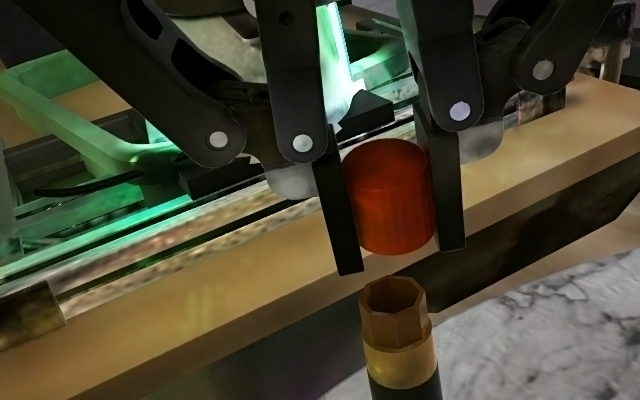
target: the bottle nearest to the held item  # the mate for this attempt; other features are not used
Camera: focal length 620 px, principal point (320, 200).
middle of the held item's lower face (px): (392, 226)
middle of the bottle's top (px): (390, 295)
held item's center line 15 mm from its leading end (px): (387, 184)
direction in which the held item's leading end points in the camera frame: [0.17, 0.75, 0.64]
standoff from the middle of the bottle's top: 19 mm
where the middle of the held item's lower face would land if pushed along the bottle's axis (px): (400, 279)
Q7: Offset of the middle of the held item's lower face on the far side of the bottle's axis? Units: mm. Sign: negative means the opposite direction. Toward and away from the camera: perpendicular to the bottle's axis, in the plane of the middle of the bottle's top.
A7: 6
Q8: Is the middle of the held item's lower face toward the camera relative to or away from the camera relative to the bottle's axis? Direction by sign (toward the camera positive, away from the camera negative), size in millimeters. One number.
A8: -6
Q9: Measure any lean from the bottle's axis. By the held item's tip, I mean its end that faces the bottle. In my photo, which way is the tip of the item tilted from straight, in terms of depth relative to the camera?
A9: Away from the camera
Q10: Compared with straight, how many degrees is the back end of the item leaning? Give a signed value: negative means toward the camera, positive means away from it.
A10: -10°
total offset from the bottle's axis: 7 mm
